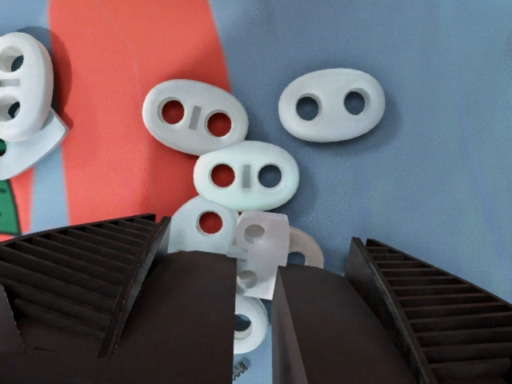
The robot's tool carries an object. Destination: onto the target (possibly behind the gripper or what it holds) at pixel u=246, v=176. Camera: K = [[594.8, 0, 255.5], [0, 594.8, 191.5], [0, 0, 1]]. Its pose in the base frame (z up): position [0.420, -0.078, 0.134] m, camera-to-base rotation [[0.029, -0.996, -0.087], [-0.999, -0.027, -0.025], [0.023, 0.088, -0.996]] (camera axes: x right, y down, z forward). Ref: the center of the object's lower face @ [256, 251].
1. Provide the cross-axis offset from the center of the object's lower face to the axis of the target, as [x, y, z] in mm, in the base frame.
[15.1, 2.5, 0.0]
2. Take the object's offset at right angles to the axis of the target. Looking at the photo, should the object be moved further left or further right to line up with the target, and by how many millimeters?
Further left, 2.1 mm
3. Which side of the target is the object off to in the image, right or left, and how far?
Right, 2.1 mm
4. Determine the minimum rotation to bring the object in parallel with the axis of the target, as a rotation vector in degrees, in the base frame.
[1, 15, 0]
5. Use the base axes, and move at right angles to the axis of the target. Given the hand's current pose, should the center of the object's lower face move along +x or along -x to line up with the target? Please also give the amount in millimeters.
+x, 15.1 mm
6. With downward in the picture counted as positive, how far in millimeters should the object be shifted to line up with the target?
-15.2 mm
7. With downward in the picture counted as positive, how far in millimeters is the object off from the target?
+15.2 mm
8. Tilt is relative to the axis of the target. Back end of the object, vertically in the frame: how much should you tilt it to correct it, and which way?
15°, up
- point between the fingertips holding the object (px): [254, 280]
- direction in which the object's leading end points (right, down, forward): [0.01, -0.34, 0.94]
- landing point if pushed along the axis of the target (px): [256, 247]
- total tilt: 15 degrees
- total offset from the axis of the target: 15.3 mm
